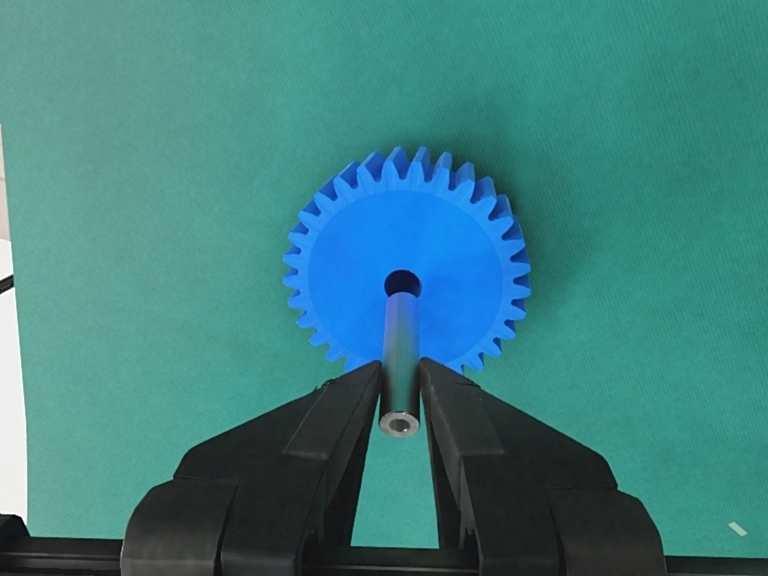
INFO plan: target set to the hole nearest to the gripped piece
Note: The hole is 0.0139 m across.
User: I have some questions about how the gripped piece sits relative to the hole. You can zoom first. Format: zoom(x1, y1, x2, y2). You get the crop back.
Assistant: zoom(320, 240, 480, 400)
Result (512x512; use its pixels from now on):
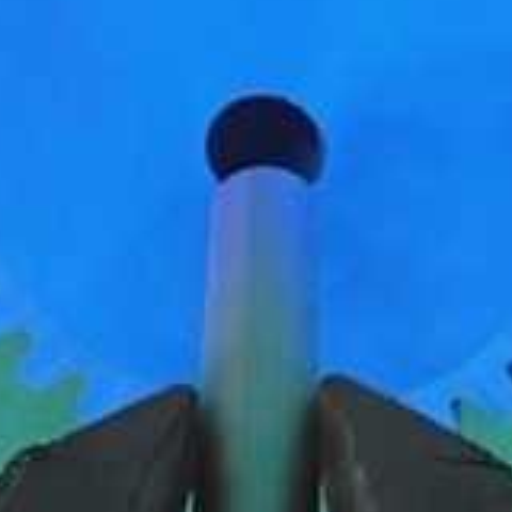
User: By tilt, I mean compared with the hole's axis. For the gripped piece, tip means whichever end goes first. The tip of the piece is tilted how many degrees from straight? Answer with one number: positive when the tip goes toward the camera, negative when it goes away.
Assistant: +13°
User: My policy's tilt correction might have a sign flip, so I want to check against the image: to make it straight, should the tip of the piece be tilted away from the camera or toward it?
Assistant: The tip should be tilted away from the camera.
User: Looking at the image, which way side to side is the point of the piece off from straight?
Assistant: Left
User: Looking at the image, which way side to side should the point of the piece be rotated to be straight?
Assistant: Right
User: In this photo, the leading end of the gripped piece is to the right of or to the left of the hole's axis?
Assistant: Right
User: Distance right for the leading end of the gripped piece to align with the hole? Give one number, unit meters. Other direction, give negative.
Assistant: -0.0017
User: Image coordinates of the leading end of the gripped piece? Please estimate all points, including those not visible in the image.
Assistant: [265, 205]
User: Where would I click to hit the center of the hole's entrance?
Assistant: [265, 149]
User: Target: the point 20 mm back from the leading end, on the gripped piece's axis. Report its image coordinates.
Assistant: [261, 329]
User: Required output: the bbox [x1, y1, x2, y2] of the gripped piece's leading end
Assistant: [212, 165, 317, 244]
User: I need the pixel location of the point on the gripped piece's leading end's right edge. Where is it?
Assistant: [317, 214]
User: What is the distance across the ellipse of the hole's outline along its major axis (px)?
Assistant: 113 px
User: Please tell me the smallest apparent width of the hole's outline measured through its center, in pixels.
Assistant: 103 px
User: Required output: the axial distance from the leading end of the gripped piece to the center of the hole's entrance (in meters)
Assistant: 0.0143 m
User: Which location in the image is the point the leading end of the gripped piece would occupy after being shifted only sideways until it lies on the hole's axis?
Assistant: [251, 201]
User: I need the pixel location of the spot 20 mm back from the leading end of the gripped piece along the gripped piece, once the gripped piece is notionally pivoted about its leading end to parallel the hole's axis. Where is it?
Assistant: [243, 291]
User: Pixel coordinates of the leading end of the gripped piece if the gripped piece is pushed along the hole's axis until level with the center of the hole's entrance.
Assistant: [278, 153]
